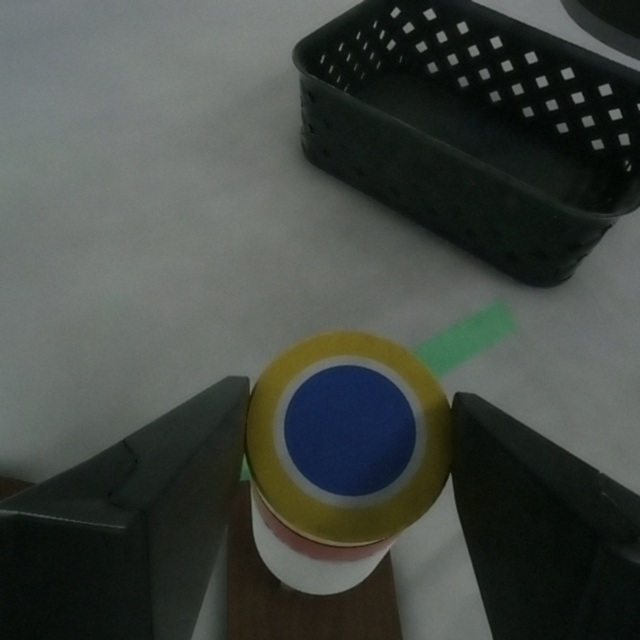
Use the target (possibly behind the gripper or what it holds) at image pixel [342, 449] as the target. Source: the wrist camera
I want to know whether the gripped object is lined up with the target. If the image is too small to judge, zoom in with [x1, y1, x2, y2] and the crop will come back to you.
[150, 250, 540, 640]
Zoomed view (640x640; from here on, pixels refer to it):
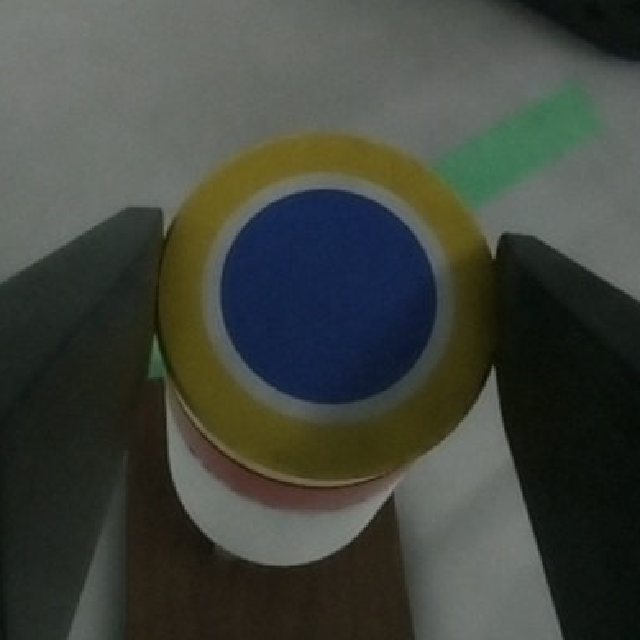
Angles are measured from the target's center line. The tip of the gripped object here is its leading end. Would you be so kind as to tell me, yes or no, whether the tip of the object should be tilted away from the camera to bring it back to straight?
No
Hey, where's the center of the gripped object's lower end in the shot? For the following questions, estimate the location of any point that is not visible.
(318, 315)
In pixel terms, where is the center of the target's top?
(316, 327)
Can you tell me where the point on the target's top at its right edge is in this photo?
(466, 376)
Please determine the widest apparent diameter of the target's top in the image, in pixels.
308
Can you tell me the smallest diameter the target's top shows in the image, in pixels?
285
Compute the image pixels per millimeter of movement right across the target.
7.6
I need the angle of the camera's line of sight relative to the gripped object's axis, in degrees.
13
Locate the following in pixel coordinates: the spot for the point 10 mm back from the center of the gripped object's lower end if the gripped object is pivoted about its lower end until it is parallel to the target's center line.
(328, 282)
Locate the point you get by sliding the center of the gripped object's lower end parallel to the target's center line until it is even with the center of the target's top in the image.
(314, 330)
